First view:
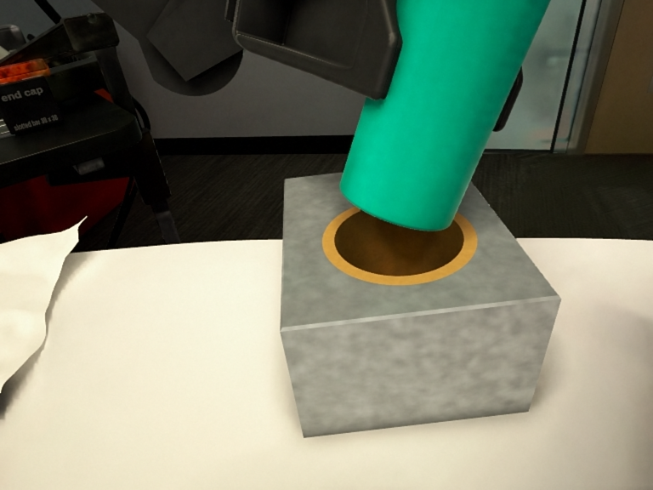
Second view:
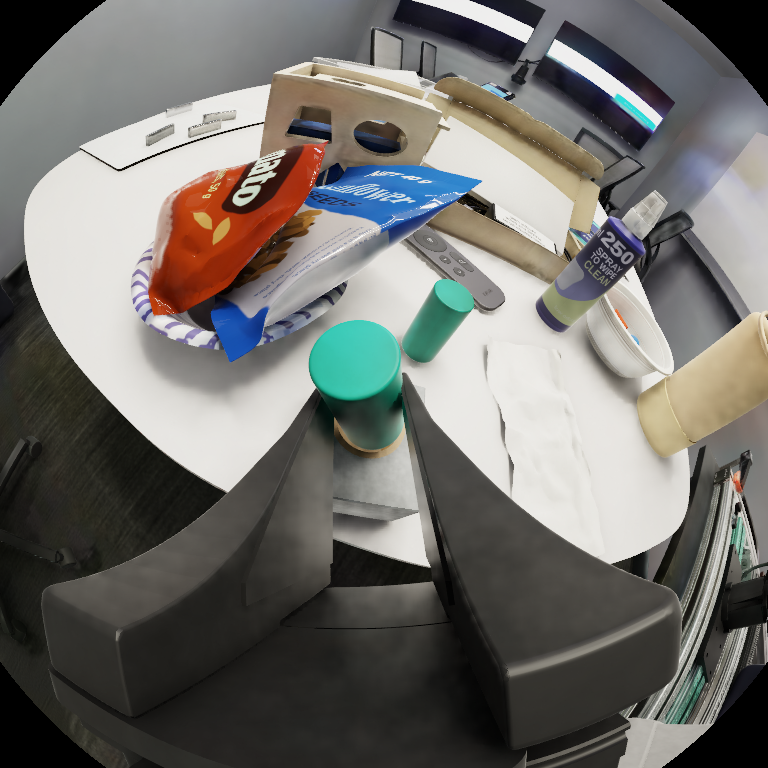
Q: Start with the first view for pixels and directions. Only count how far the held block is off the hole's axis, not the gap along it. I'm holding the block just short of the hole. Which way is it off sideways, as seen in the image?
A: Left.
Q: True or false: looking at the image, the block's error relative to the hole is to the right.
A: False
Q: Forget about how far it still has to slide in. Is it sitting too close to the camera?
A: No
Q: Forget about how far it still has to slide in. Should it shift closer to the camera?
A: Yes
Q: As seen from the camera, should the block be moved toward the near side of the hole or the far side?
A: near
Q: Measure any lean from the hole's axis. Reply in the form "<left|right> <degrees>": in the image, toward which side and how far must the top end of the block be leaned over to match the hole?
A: left 20
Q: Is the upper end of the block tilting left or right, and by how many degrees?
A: Right, 20 degrees
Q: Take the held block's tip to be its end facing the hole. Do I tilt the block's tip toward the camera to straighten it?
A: No.
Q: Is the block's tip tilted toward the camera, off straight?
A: Yes.
